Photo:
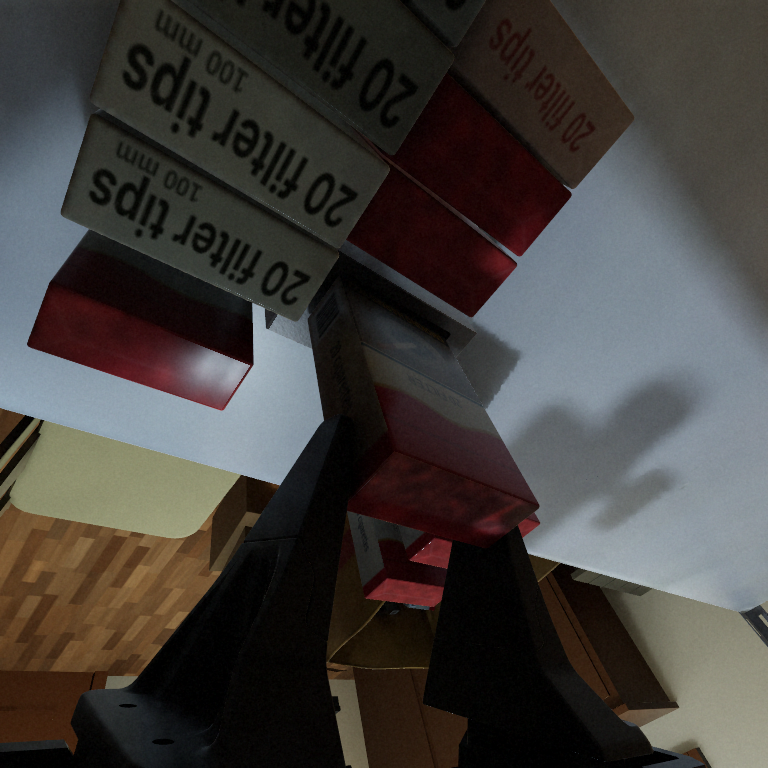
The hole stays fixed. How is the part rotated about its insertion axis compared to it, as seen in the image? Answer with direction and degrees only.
clockwise 2 degrees
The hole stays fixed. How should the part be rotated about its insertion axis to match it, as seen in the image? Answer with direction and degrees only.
counterclockwise 2 degrees
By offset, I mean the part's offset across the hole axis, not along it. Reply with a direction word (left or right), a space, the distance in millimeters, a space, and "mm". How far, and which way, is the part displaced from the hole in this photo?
left 2.5 mm
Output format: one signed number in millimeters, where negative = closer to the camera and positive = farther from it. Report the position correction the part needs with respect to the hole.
2.6
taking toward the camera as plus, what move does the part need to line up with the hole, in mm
-2.6 mm
